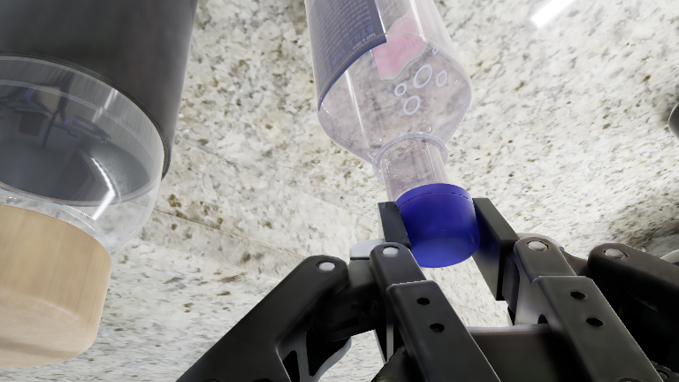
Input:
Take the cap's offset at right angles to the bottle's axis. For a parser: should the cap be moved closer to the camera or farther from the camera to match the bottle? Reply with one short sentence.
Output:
It should be moved farther from the camera.
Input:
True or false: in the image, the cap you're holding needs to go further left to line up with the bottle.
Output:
True
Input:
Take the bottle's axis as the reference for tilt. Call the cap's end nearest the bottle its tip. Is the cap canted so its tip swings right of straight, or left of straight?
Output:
Right
